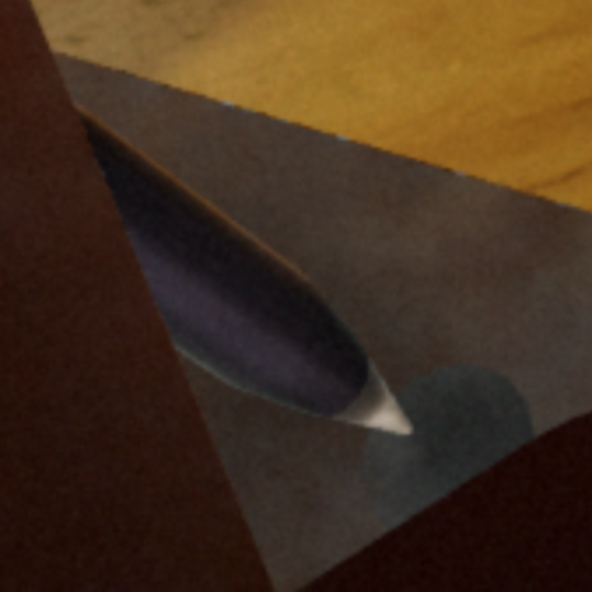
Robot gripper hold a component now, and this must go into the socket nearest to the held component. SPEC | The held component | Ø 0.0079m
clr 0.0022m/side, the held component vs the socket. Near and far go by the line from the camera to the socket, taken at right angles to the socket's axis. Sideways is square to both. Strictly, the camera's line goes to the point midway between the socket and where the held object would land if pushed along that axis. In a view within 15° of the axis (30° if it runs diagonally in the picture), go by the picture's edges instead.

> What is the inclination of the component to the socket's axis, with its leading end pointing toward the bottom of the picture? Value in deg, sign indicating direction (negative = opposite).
-2
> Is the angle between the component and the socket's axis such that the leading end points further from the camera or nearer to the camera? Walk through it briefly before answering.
Leading end at [406, 428]
20 mm back along its center line: [227, 301]
If it were straight, that would be at [222, 281]
The difference has a component of 15.3 px nearer to the camera
At about 11.73 px/mm, that's 15.3 / 11.73 = 1.3 mm
Its rear end leans asin(1.3 / 20) = 4° that way, so its leading end points further from the camera
=> further
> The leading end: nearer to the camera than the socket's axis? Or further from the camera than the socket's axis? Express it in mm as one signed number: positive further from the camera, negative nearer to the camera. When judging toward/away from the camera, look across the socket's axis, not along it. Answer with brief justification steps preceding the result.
Leading end at [406, 428], socket at [445, 452]
Gap along the axis ≈ 2.1 mm
Pushed straight in, it lands at [424, 443]
Its miss has a component of 22.3 px further from the camera
Scale that way ≈ 12.56 px/mm
Offset = 22.3 / 12.56 = 1.8 mm
=> 1.8
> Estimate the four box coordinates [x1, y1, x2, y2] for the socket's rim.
[362, 364, 532, 544]
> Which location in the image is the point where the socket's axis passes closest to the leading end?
[427, 438]
